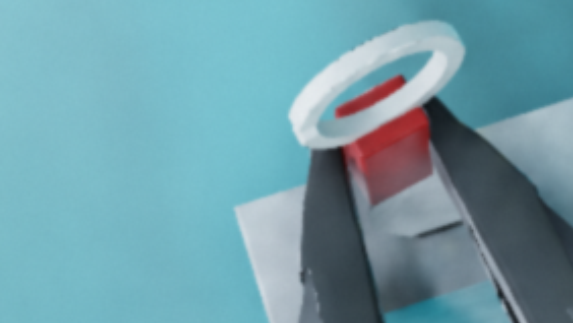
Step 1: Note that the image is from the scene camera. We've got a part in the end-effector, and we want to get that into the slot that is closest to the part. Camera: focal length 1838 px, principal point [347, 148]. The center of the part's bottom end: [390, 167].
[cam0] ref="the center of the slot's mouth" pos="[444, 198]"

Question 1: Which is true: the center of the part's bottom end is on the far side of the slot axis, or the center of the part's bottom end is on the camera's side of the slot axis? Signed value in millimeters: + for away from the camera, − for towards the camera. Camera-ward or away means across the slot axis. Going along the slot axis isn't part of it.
6.3
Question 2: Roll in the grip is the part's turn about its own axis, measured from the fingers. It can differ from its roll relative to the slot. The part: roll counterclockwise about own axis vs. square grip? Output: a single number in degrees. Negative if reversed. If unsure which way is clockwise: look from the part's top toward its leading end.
9
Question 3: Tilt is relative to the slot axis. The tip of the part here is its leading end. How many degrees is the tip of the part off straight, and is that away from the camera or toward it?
2°, away from the camera
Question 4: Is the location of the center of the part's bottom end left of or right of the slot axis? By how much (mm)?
Left, 9.4 mm
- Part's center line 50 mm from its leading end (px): [374, 68]
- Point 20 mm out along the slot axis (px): [441, 161]
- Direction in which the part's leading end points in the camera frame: [0.07, 0.33, 0.94]
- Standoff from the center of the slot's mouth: 2.8 mm
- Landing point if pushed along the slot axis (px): [391, 172]
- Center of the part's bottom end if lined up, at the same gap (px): [444, 193]
